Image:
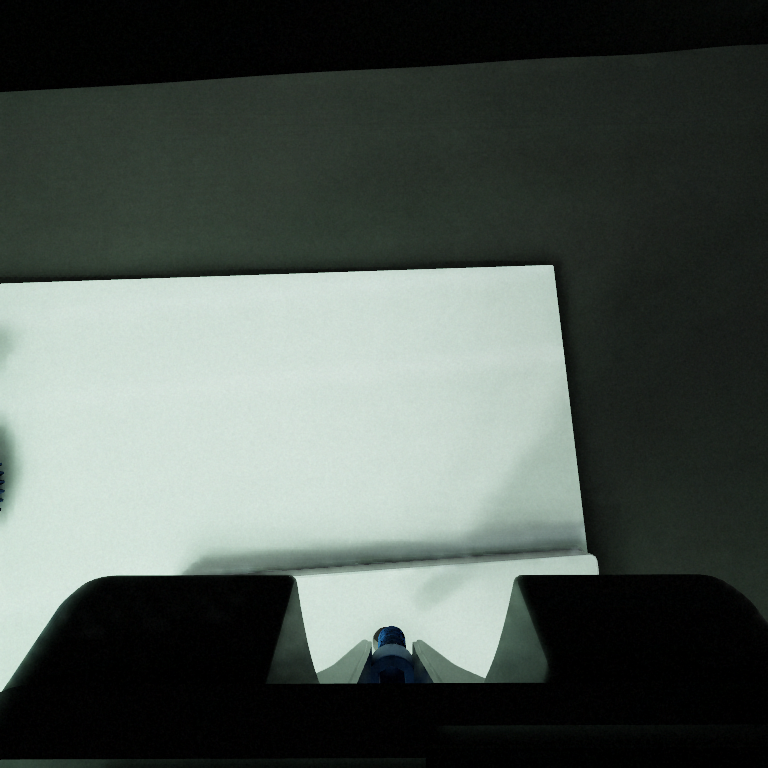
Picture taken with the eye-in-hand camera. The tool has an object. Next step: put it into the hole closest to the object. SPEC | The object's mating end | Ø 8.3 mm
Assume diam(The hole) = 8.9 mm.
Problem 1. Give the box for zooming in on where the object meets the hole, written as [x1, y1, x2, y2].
[300, 570, 440, 710]
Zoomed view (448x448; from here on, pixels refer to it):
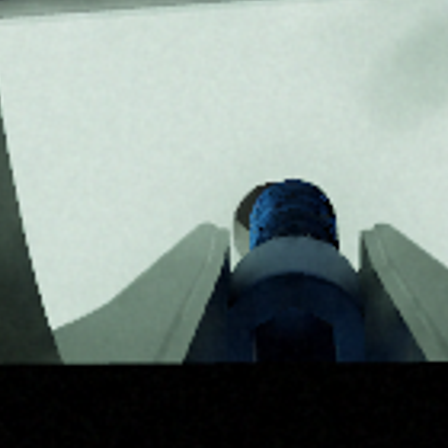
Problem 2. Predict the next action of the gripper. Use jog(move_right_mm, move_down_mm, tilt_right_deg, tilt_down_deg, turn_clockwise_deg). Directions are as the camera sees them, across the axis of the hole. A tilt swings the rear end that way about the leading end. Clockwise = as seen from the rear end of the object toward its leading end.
jog(-0.5, 4.7, 5, -5, 0)
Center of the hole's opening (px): [277, 227]
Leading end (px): [293, 220]
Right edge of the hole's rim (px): [320, 227]
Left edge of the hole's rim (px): [233, 228]
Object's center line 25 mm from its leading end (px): [292, 334]
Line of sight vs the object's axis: 20 degrees
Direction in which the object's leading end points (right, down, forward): [0.02, 0.09, 1.00]
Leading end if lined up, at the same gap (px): [288, 273]
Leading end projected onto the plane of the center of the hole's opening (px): [281, 179]
